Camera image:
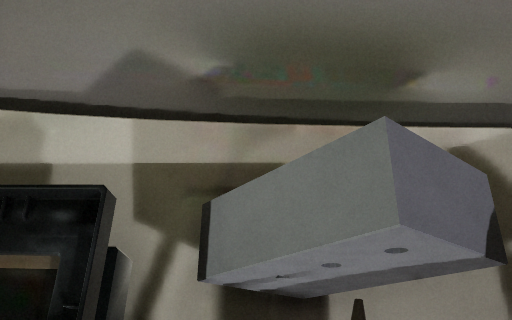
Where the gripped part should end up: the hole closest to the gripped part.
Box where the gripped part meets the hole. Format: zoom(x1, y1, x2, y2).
zoom(280, 190, 410, 320)
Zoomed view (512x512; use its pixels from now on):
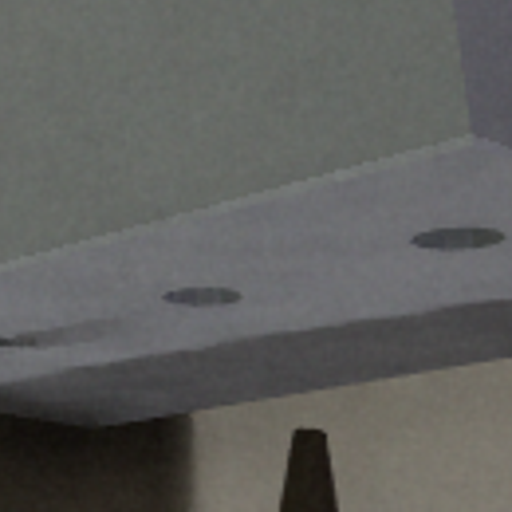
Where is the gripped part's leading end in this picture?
[309, 432]
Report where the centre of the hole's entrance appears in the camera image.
[203, 297]
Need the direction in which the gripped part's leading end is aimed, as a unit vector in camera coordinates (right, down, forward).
[0.13, -0.83, 0.54]
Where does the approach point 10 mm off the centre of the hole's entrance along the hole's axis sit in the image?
[211, 426]
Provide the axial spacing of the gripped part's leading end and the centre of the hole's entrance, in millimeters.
11 mm
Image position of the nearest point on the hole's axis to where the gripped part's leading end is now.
[212, 437]
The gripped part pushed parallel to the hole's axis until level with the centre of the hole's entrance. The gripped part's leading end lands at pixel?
[296, 289]
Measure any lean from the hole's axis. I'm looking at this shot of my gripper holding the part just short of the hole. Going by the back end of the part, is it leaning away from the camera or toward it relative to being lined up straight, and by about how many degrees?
Toward the camera, 8°
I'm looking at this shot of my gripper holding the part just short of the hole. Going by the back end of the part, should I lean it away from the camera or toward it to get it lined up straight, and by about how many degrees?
Away from the camera, 8°
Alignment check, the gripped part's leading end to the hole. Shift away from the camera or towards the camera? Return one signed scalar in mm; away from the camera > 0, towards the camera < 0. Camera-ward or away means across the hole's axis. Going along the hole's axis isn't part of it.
1
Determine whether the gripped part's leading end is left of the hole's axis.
No
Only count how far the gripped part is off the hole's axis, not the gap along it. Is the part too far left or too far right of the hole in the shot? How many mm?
Right, 7 mm
